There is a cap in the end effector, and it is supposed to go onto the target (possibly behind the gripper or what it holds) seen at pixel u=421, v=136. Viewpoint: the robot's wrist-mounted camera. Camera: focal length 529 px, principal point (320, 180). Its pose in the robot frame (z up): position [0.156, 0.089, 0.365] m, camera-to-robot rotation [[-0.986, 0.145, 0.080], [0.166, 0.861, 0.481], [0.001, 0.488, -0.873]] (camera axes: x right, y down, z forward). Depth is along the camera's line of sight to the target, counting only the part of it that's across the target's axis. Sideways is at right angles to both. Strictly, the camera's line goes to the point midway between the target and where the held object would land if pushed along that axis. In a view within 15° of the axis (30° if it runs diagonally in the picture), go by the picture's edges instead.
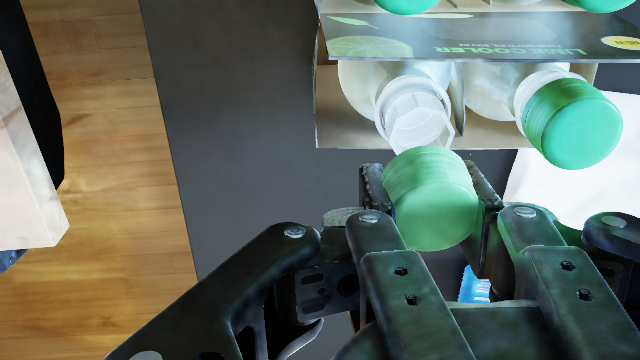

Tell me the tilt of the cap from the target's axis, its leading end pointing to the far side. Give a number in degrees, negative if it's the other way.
-6.1
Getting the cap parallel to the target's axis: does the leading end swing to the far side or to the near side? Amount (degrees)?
Far side, 6.1 deg
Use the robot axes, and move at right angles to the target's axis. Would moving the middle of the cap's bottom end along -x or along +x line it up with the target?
-x
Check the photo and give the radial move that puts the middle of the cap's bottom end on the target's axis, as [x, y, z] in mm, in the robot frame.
[-2.6, -7.4, 0.0]
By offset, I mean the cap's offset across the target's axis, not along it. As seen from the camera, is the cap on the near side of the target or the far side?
far
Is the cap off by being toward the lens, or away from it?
Away from the lens, 6.5 mm.
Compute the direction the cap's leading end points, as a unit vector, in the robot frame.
[-0.01, -0.11, -0.99]
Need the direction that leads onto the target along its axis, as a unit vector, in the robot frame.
[0.00, 0.00, -1.00]
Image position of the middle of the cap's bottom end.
(423, 182)
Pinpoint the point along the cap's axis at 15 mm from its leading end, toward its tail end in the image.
(432, 214)
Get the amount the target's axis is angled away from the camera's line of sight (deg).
26.7 deg
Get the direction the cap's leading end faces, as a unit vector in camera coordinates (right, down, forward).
[-0.01, -0.58, 0.81]
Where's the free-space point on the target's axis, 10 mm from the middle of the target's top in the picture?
(427, 150)
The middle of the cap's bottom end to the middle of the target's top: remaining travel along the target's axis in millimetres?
15.2 mm
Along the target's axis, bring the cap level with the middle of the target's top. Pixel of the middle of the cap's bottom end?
(415, 158)
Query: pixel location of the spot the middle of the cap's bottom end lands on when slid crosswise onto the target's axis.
(430, 158)
